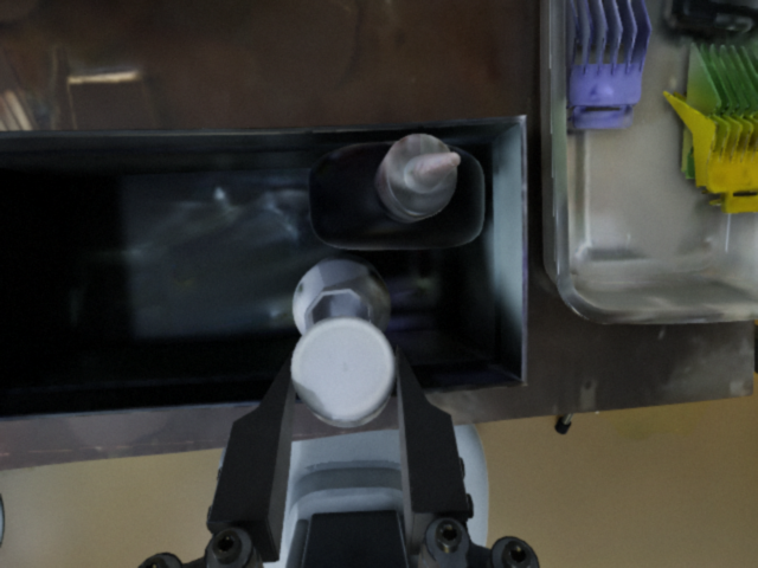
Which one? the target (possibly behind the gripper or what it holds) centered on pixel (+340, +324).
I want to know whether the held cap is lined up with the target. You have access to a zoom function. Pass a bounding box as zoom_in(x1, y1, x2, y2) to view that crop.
zoom_in(180, 250, 450, 520)
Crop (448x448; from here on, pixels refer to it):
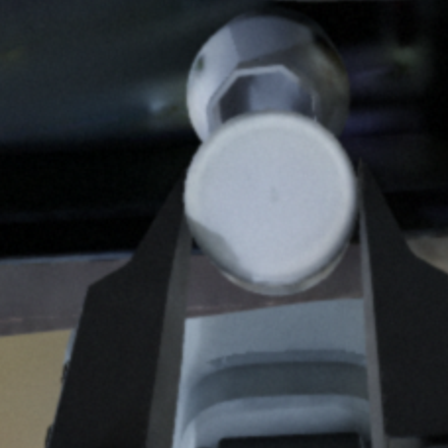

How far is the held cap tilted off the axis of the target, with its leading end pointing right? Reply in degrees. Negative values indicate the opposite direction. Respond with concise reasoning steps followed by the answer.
Leading end at [275, 212]
10 mm back along its center line: [274, 203]
If it were straight, that would be at [275, 229]
The difference has a component of 0.0 px right
At about 5.26 px/mm, that's 0.0 / 5.26 = 0.0 mm
Its tail end leans asin(0.0 / 10) = 0° that way
Final answer: 0

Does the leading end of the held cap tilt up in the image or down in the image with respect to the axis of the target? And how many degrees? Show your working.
Leading end at [275, 212]
10 mm back along its center line: [274, 203]
If it were straight, that would be at [275, 229]
The difference has a component of 23.6 px up in the image
At about 5.09 px/mm, that's 23.6 / 5.09 = 4.6 mm
Its tail end leans asin(4.6 / 10) = 27° that way, so its leading end points down in the image
Final answer: down, 27°

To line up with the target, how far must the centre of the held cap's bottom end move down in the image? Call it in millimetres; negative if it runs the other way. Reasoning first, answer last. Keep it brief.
Leading end at [275, 212], target at [265, 124]
Gap along the axis ≈ 17.9 mm
Pushed straight on, it lands at [276, 187]
Its miss has a component of 63.4 px down in the image
Scale that way ≈ 4.34 px/mm
Offset = 63.4 / 4.34 = 14.6 mm
Final answer: -14.6

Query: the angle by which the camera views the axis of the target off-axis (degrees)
12°

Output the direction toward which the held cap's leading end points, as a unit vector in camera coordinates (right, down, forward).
[-0.05, 0.36, 0.93]
